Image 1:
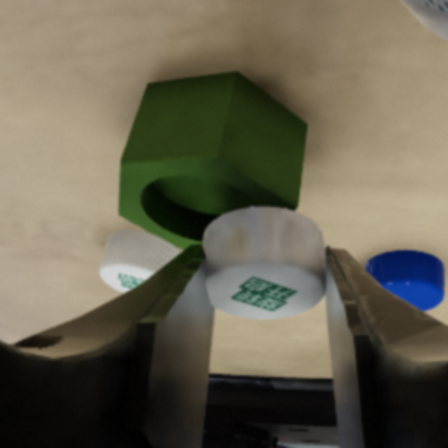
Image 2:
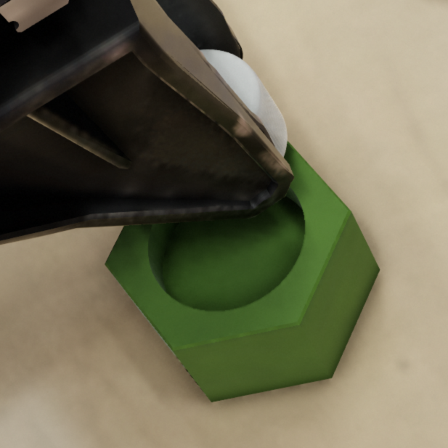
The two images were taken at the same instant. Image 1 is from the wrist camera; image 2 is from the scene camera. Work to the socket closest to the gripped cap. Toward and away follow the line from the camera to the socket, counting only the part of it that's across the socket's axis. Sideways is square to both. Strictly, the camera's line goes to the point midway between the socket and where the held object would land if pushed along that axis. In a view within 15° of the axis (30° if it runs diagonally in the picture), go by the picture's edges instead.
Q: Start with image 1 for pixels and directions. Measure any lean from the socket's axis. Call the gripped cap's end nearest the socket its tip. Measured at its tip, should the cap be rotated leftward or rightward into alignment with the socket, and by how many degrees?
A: Rightward, 7°

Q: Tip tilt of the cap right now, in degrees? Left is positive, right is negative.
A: +7°

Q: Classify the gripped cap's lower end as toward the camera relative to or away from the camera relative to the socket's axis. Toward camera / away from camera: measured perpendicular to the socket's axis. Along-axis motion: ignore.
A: Away

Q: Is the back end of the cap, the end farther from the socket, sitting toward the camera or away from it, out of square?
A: Toward the camera

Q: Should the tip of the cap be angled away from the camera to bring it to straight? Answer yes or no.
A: no

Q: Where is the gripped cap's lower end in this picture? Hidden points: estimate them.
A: [263, 240]

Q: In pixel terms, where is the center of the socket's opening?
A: [201, 212]

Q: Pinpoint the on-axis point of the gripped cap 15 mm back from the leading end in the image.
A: [263, 294]

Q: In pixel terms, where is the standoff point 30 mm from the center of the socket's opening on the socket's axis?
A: [178, 324]

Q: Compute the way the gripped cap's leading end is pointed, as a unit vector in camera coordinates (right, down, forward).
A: [-0.03, -0.77, 0.64]

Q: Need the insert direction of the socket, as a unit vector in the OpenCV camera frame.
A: [0.10, -0.80, 0.59]

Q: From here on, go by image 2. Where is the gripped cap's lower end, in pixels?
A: [215, 154]

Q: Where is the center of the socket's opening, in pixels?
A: [225, 236]

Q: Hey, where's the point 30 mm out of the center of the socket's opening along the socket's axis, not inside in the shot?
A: [178, 161]

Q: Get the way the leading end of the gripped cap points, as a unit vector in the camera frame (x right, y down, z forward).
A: [0.34, 0.54, 0.77]

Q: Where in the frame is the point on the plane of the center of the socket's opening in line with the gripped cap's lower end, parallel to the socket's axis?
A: [221, 163]

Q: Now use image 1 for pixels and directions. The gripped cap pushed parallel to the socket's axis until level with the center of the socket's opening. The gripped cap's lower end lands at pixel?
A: [265, 228]
